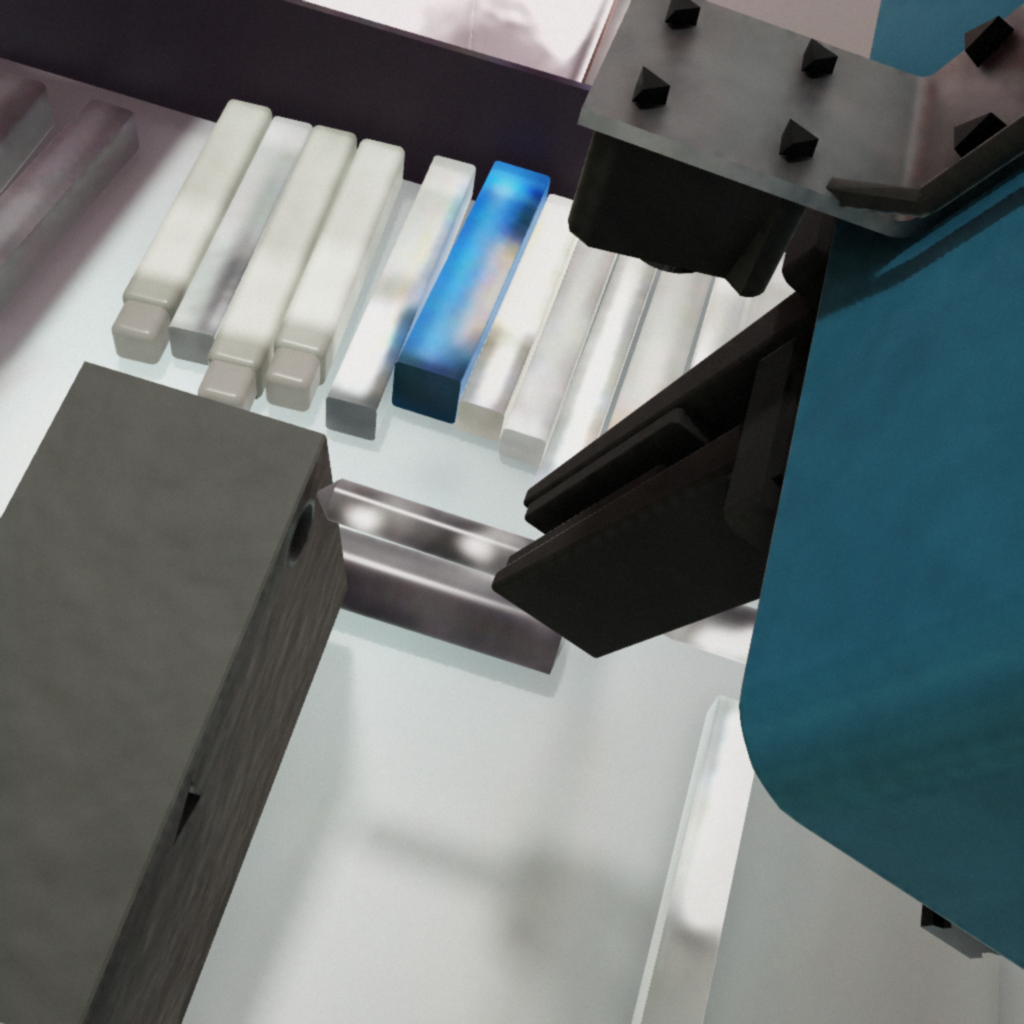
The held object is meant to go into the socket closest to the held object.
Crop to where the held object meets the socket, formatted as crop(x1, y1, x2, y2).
crop(250, 350, 530, 630)
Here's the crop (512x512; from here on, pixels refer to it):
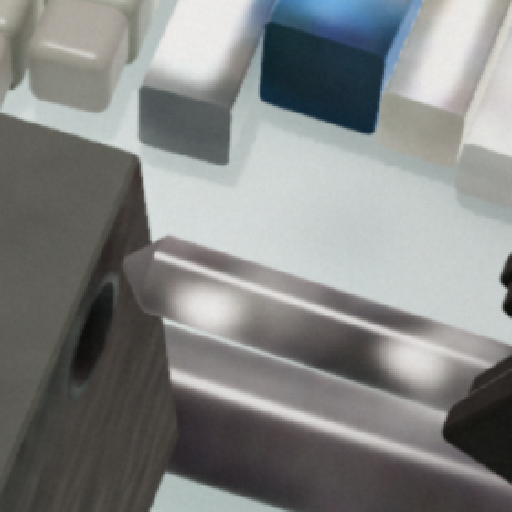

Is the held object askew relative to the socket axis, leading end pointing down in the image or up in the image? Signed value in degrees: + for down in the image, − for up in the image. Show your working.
Leading end at (123, 262)
30 mm back along its center line: (413, 357)
If it were straight, that would be at (415, 351)
The difference has a component of 6.3 px down in the image
At about 10.27 px/mm, that's 6.3 / 10.27 = 0.6 mm
Its tail end leans asin(0.6 / 30) = 1° that way, so its leading end points up in the image
=> -1

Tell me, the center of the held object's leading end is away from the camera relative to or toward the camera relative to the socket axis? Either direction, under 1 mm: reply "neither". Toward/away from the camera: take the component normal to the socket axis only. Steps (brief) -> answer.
Leading end at (123, 262), socket at (93, 335)
Gap along the axis ≈ 1.9 mm
Pushed straight in, it lands at (105, 256)
Its miss has a component of 12.4 px toward the camera
Scale that way ≈ 2.16 px/mm
Offset = 12.4 / 2.16 = 5.7 mm
=> Toward
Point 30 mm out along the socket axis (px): (377, 423)
